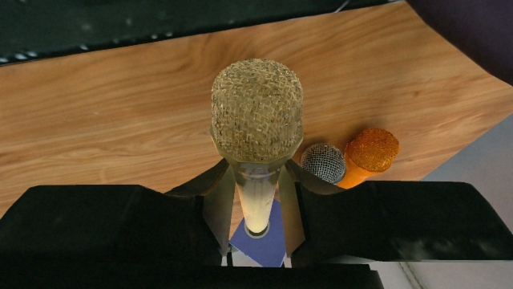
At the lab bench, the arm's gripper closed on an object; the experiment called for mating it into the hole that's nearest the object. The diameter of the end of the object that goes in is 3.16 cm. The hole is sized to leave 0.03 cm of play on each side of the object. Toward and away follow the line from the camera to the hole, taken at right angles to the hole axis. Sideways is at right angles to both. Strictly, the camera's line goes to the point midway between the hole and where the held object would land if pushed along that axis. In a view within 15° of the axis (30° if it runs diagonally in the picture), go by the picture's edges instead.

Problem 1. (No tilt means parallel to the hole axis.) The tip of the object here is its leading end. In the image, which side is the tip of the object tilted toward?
Left
